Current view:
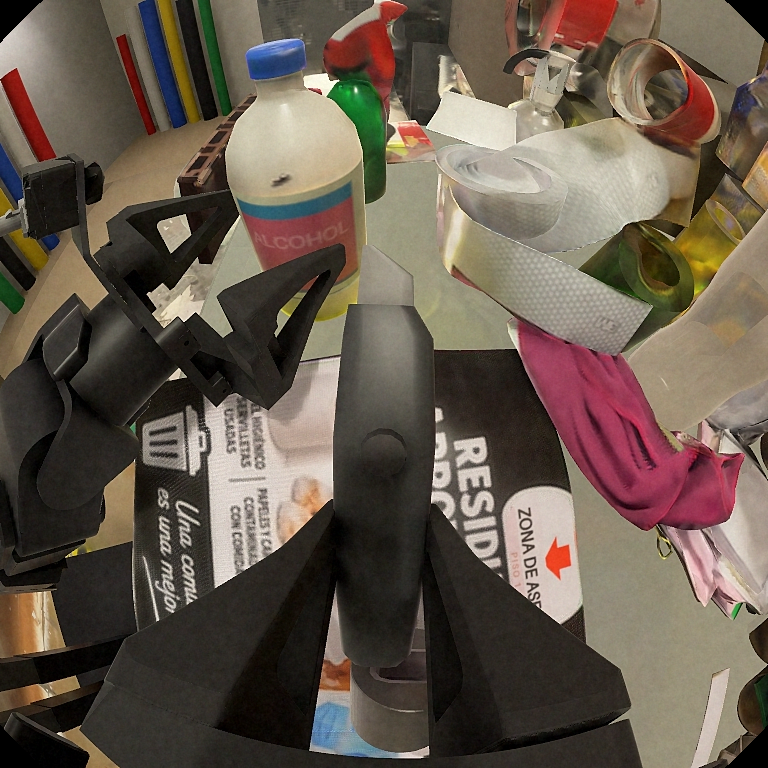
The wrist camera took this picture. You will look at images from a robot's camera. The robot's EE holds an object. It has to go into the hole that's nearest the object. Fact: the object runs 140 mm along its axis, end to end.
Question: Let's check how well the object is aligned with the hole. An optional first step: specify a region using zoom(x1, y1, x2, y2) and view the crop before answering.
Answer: zoom(250, 420, 550, 720)
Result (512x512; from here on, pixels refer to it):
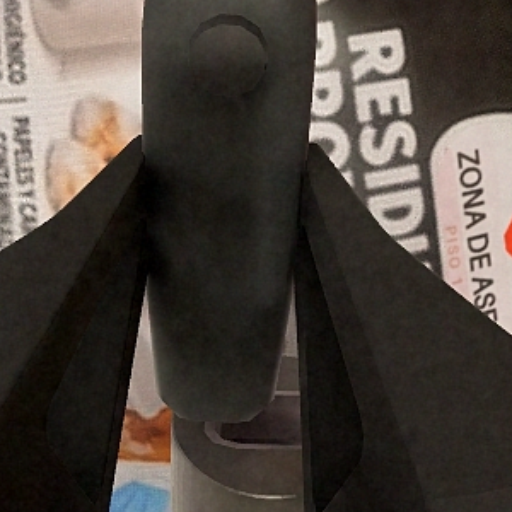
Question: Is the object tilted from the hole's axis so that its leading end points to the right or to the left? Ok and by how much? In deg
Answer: 1° right
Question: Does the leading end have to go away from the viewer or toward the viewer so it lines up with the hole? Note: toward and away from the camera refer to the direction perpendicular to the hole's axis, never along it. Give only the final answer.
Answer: away
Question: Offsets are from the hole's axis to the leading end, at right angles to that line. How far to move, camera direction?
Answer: 5 mm away from the camera.
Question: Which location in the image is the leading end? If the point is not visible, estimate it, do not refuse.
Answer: (215, 405)
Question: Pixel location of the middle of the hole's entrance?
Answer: (271, 419)
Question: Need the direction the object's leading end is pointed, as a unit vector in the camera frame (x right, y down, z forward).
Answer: [-0.04, 0.99, 0.13]
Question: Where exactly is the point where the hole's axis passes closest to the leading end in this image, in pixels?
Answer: (275, 397)
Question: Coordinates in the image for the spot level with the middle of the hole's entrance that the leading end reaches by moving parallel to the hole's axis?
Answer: (213, 426)
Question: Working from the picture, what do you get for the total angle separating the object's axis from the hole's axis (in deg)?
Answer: 1
